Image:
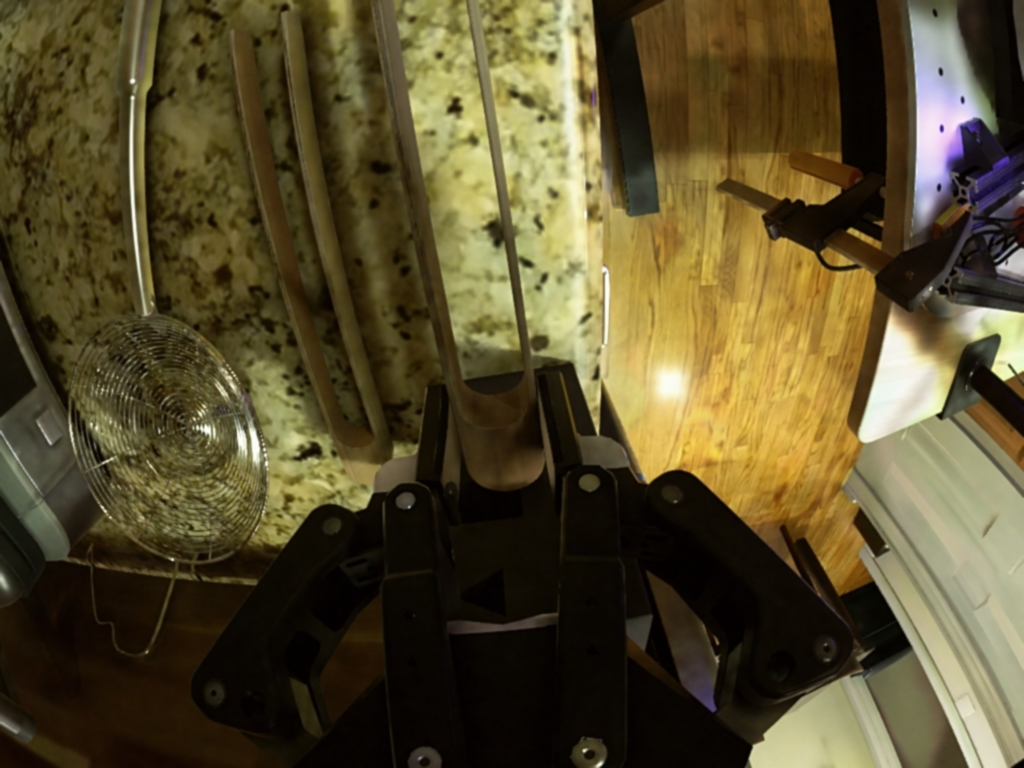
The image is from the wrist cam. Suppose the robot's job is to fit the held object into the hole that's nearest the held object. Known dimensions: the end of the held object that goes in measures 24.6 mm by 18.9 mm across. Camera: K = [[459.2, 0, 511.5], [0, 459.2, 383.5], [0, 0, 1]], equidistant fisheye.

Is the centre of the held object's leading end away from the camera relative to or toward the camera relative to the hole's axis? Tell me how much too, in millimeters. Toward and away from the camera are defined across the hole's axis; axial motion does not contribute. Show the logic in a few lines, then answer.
Leading end at (509, 472), hole at (484, 499)
Gap along the axis ≈ 7.7 mm
Pushed straight in, it lands at (512, 487)
Its miss has a component of 5.4 px away from the camera
Scale that way ≈ 2.05 px/mm
Offset = 5.4 / 2.05 = 2.6 mm
Answer: away, 2.6 mm
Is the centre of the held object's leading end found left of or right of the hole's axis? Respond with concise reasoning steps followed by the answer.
Leading end at (509, 472), hole at (484, 499)
Gap along the axis ≈ 7.7 mm
Pushed straight in, it lands at (512, 487)
Its miss has a component of 30.1 px right
Scale that way ≈ 2.84 px/mm
Offset = 30.1 / 2.84 = 10.6 mm
Answer: right
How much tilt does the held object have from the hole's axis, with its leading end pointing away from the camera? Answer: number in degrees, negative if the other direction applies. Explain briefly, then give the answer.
If it were straight, the held object would be seen about 46° from end-on
It's seen about 47° from end-on
Its back end leans 47 - 46 = 1° away from the camera, so its leading end points toward the camera
Answer: -1
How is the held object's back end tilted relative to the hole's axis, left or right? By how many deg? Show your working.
Leading end at (509, 472)
50 mm back along its center line: (485, 342)
If it were straight, that would be at (483, 345)
The difference has a component of 2.4 px right
At about 3.56 px/mm, that's 2.4 / 3.56 = 0.7 mm
Its back end leans asin(0.7 / 50) = 1° that way, so its leading end points left
Answer: right, 1 degree
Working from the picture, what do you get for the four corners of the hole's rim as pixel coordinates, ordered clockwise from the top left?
(449, 484), (518, 474), (523, 516), (447, 526)
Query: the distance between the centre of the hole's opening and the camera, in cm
16.2 cm
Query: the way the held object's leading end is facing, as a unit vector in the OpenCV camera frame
[0.13, 0.84, 0.53]
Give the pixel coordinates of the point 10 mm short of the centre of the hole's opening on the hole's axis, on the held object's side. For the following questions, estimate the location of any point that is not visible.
(479, 480)
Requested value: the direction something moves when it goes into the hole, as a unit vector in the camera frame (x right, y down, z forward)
[0.14, 0.82, 0.55]
